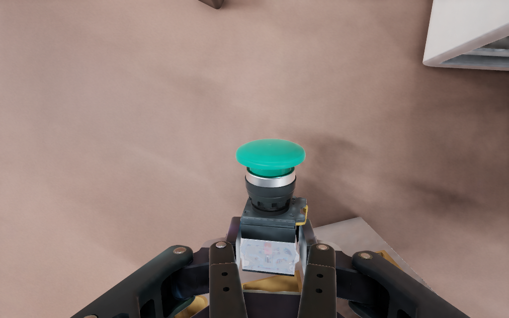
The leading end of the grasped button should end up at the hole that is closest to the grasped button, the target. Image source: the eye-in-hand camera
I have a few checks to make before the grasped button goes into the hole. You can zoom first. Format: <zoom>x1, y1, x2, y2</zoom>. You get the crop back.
<zoom>100, 48, 370, 318</zoom>
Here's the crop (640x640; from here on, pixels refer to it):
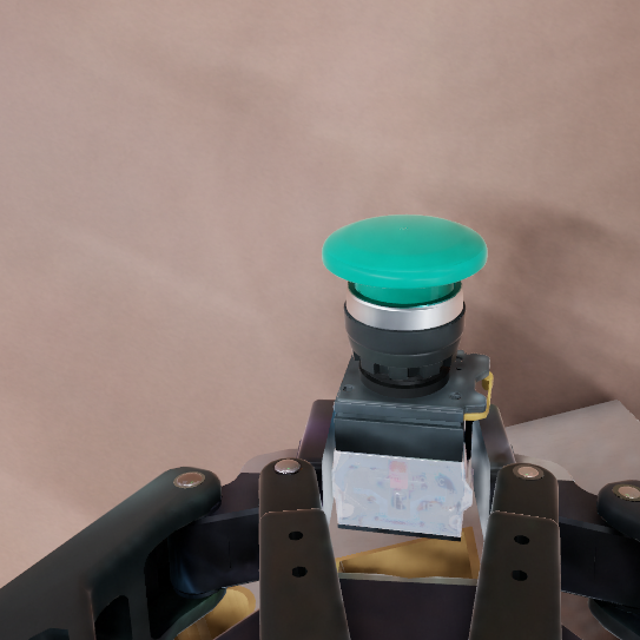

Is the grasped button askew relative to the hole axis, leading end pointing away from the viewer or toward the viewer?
away

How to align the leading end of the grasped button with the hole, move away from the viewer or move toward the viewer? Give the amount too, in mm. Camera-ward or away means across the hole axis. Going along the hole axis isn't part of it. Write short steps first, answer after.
Leading end at (404, 499), hole at (401, 577)
Gap along the axis ≈ 17.9 mm
Pushed straight in, it lands at (421, 557)
Its miss has a component of 12.4 px away from the viewer
Scale that way ≈ 2.06 px/mm
Offset = 12.4 / 2.06 = 6.0 mm
Answer: 6.0 mm toward

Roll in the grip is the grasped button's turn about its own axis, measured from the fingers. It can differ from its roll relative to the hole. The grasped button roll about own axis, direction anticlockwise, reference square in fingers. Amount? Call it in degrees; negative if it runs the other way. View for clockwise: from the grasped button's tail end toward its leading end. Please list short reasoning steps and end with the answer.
Across its leading end, its midline runs from (348, 494) to (462, 505)
Square in the fingers, that would run from (347, 498) to (462, 500)
So it's rolled about 7° clockwise
Answer: -7

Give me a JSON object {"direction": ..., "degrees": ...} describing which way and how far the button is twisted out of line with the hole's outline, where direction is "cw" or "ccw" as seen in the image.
{"direction": "cw", "degrees": 9}

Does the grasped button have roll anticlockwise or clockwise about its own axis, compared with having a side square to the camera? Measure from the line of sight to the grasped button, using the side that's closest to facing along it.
clockwise

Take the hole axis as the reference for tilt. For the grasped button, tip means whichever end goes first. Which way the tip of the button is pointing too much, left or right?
It points too much to the left.

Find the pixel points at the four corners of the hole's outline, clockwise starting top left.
(339, 561), (464, 531), (475, 596), (328, 630)

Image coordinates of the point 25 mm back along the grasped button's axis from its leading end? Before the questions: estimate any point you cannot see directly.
(404, 425)

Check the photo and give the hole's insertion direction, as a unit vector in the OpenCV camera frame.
[0.27, 0.96, 0.10]

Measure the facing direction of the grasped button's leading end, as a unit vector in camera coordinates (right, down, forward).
[0.02, 0.93, 0.38]

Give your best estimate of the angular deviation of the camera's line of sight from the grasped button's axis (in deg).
48

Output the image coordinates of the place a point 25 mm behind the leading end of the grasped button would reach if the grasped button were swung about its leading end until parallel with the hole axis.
(380, 416)
